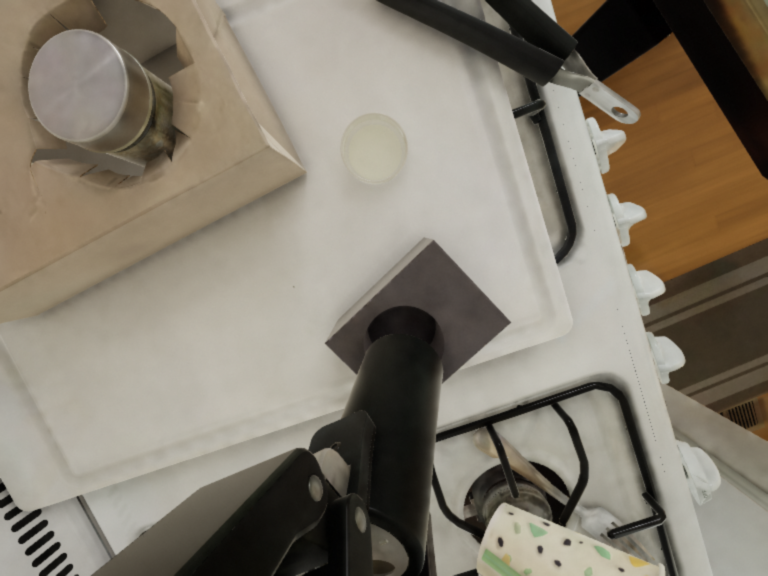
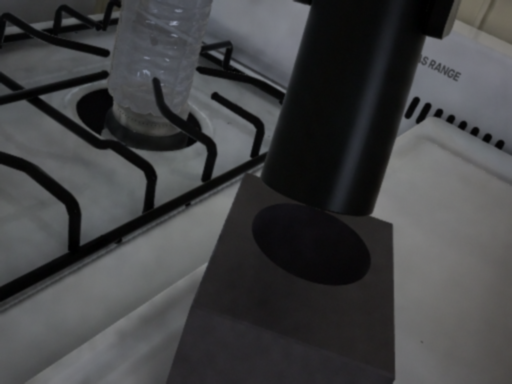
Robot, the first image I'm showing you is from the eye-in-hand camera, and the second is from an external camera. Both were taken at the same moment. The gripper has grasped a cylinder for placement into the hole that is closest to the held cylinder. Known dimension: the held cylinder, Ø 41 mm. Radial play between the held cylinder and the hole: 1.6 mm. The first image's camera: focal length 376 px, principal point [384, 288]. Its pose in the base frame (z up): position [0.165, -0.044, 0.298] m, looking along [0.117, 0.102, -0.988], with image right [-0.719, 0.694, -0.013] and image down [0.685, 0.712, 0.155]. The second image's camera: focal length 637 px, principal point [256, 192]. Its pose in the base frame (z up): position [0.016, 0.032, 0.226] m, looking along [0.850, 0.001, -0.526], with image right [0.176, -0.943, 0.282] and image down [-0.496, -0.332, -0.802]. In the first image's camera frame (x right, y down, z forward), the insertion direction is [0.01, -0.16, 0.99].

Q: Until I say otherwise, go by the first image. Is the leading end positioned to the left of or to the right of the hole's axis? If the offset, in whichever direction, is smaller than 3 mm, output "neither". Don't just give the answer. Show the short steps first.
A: Leading end at [402, 367], hole at [404, 345]
Gap along the axis ≈ 15.0 mm
Pushed straight in, it lands at [401, 357]
Its miss has a component of 3.6 px left
Scale that way ≈ 1.82 px/mm
Offset = 3.6 / 1.82 = 2.0 mm
=> neither
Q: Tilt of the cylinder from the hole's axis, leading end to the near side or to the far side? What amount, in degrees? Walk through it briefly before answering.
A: Leading end at [402, 367]
50 mm back along its center line: [384, 442]
If it were straight, that would be at [407, 415]
The difference has a component of 27.8 px to the far side
At about 2.4 px/mm, that's 27.8 / 2.4 = 11.6 mm
Its back end leans asin(11.6 / 50) = 13° that way, so its leading end points to the near side
=> Near side, 13 degrees
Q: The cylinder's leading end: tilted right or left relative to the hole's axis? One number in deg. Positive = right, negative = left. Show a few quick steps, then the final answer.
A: Leading end at [402, 367]
50 mm back along its center line: [384, 442]
If it were straight, that would be at [407, 415]
The difference has a component of 26.8 px left
At about 2.58 px/mm, that's 26.8 / 2.58 = 10.4 mm
Its back end leans asin(10.4 / 50) = 12° that way, so its leading end points right
=> +12
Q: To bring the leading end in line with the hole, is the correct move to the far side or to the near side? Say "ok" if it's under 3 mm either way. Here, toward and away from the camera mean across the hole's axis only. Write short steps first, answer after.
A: The first image: leading end at [402, 367], hole at [404, 345]
The second image: leading end at [315, 195], hole at [311, 241]
Let g be the gap along the axis, d the offset away from the first image's camera, and s the offset to the right in the first image
s ≈ -2.0 mm
In the first image it looks 11.2 mm out along the axis: 0.3 g + 0.95 d + 0.01 s = 11.2
In the second image it looks 15.4 mm out along the axis: 0.83 g + 0.28 d - 0.49 s = 15.4
Solving: g = 15.0 mm, d = 7.1 mm
=> Near side
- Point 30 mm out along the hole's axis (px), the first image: [406, 364]
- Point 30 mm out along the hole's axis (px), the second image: [341, 171]
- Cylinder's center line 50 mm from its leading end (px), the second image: [359, 53]
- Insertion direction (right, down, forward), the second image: [-0.28, 0.80, 0.53]
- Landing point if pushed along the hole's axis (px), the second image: [302, 228]
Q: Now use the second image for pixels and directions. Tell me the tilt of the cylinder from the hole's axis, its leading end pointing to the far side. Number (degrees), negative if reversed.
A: -17
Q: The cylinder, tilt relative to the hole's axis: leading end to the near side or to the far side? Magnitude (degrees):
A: Near side, 17 degrees
